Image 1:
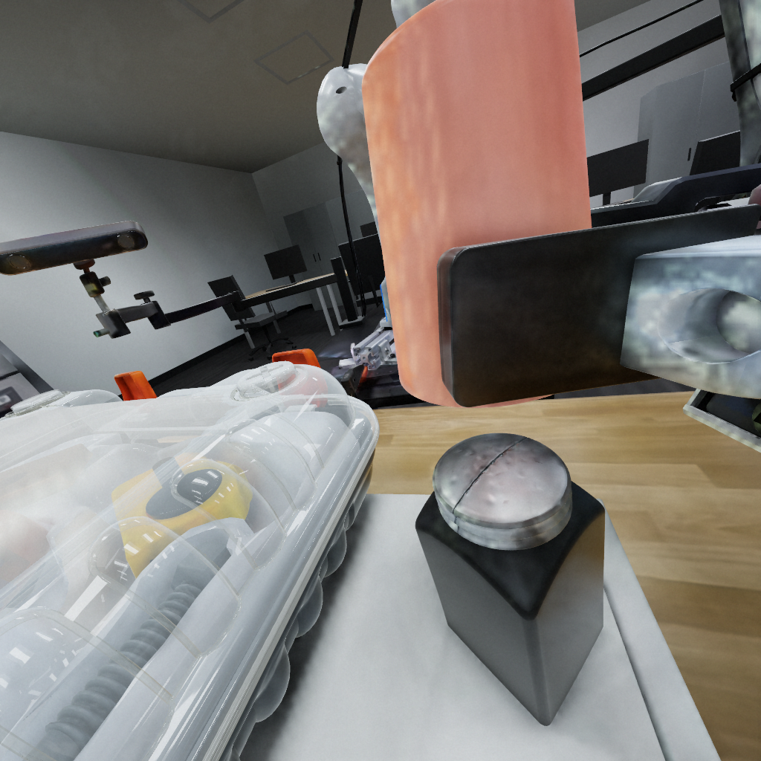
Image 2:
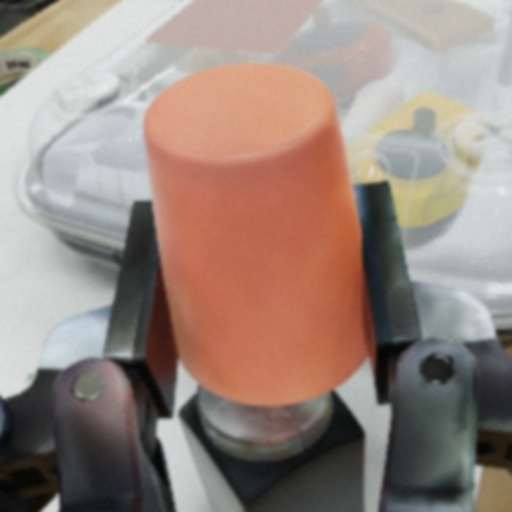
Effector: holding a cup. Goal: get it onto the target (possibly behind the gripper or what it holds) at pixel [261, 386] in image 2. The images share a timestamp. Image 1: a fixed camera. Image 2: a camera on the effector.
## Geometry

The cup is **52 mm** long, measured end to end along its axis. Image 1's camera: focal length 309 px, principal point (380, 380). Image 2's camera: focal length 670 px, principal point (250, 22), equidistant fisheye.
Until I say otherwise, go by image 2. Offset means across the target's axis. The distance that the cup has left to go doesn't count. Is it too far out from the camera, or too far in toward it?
Too far in toward the camera, 2.7 mm.

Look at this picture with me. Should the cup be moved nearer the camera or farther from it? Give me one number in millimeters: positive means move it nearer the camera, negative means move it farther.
-2.7 mm

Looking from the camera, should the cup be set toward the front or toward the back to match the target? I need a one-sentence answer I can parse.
It should be set toward the back.

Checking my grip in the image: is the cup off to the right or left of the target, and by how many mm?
Right, 4.7 mm

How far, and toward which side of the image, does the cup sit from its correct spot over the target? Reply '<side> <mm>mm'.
right 4.7mm
